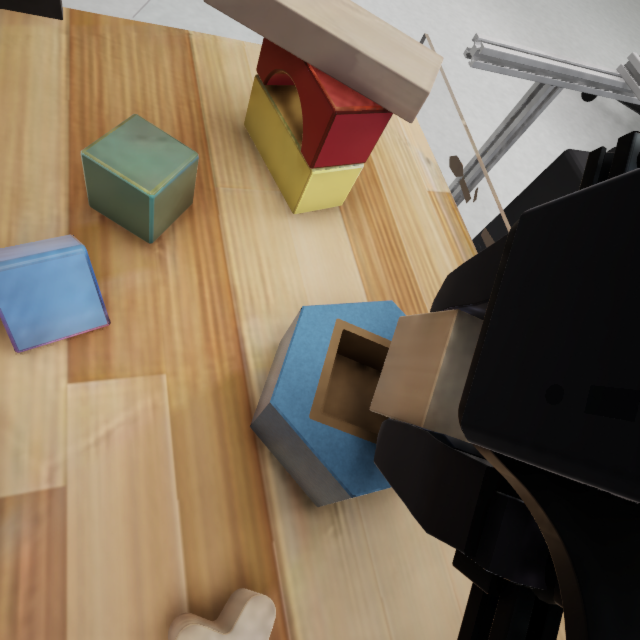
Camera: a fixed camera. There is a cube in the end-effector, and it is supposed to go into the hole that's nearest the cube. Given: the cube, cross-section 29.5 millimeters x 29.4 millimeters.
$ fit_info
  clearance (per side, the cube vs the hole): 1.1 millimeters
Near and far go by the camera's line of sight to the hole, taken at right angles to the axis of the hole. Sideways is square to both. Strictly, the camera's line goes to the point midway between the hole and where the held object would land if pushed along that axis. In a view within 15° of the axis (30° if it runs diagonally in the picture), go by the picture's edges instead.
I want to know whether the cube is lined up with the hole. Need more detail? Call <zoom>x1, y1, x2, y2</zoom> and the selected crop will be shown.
<zoom>290, 240, 540, 490</zoom>
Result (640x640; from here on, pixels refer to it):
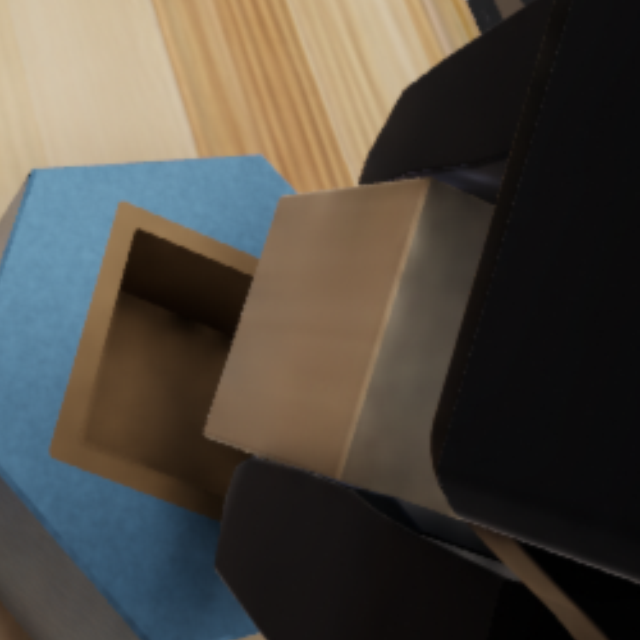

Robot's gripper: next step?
Swing the cube's rear end 19.0° up in the image and 14.7° away from the camera, pivoting on its leading end. Roll it 3.0° clockwise, as seen from its rear end. Move the cube 6.9 mm up in the image and 5.4 mm toward the camera. Then push it straight in.

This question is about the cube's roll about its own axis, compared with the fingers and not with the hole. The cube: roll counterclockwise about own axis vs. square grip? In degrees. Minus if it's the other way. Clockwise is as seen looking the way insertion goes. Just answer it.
0.2

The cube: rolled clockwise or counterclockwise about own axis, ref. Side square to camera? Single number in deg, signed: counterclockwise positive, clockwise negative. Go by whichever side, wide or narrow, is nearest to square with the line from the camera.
-11.9

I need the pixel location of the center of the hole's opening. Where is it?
[218, 372]

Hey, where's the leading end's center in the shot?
[346, 354]

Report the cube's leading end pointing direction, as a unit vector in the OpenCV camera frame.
[-0.30, 0.05, 0.95]

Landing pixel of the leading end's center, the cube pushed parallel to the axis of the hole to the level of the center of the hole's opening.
[277, 397]

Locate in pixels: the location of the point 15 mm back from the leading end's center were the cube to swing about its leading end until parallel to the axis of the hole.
[420, 307]

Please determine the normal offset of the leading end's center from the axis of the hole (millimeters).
8.8 mm
